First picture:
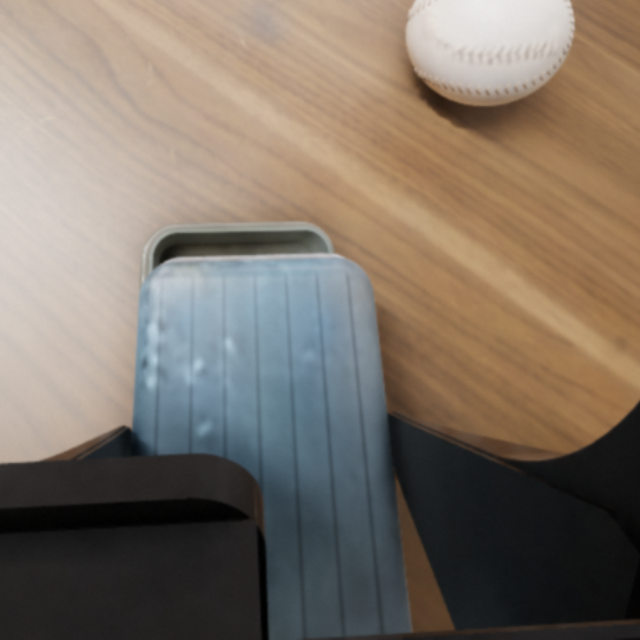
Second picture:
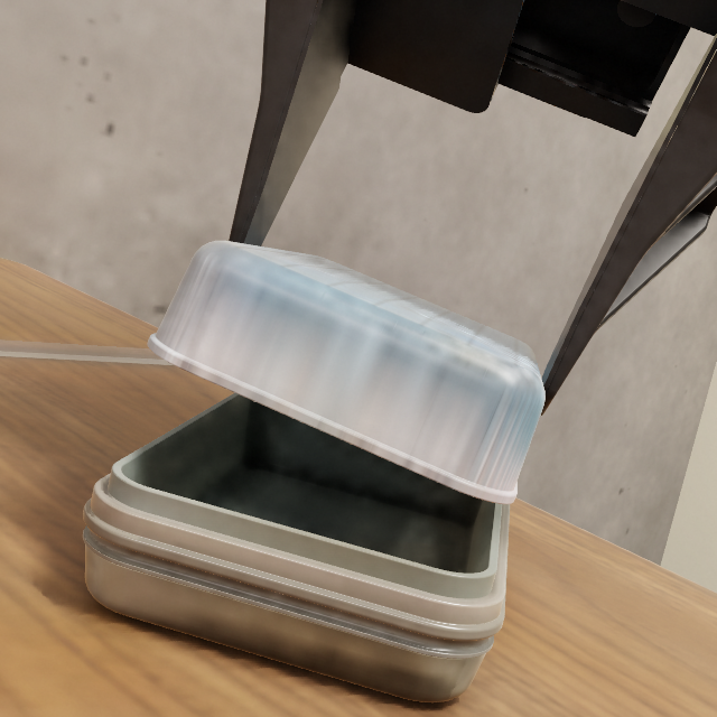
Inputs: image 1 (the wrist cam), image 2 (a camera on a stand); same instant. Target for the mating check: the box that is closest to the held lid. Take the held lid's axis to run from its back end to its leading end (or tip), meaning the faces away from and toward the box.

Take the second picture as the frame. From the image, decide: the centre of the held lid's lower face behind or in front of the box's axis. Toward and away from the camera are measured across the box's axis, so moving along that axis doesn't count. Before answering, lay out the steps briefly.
Leading end at (362, 396), box at (344, 457)
Gap along the axis ≈ 12.0 mm
Pushed straight on, it lands at (351, 443)
Its miss has a component of 15.4 px away from the viewer
Scale that way ≈ 1.05 px/mm
Offset = 15.4 / 1.05 = 14.7 mm
Answer: behind

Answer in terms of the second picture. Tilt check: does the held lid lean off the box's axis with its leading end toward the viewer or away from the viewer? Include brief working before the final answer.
If it were straight, the held lid would be seen about 79° from end-on
It's seen about 81° from end-on
Its back end leans 81 - 79 = 2° away from the viewer, so its leading end points toward the viewer
Answer: toward

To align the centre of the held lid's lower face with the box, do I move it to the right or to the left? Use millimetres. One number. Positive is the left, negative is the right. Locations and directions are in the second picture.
+0.7

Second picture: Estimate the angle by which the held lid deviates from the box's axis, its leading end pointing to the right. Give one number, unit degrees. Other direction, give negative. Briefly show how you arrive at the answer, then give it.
Leading end at (362, 396)
20 mm back along its center line: (395, 319)
If it were straight, that would be at (382, 315)
The difference has a component of 13.3 px to the right
At about 4.23 px/mm, that's 13.3 / 4.23 = 3.1 mm
Its back end leans asin(3.1 / 20) = 9° that way, so its leading end points to the left
Answer: -9

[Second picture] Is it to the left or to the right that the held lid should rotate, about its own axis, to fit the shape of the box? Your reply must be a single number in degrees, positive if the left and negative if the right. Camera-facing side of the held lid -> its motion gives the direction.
-1

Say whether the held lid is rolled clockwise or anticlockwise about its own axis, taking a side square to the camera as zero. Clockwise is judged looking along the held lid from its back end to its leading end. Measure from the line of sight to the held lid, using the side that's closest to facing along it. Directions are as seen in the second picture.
clockwise

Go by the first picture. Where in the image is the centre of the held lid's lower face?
(260, 452)

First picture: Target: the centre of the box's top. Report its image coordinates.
(249, 393)

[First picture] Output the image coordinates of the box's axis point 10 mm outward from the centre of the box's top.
(253, 397)

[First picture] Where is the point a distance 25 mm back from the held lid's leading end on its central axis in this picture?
(262, 486)

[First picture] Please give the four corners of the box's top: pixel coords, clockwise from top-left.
(149, 228), (330, 225), (373, 597), (132, 634)

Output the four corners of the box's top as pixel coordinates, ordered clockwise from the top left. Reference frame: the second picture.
(91, 474), (254, 379), (507, 447), (497, 588)

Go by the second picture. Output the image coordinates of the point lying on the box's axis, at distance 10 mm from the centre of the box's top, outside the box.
(354, 415)

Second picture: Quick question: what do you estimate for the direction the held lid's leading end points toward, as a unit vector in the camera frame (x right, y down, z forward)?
[-0.38, 0.92, 0.12]

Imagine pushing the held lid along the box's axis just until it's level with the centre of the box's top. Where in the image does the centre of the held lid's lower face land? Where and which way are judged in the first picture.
(253, 442)

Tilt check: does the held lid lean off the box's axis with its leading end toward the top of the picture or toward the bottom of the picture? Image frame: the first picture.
up

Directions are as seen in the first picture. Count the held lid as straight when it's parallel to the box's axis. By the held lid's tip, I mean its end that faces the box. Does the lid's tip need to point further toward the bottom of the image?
Yes
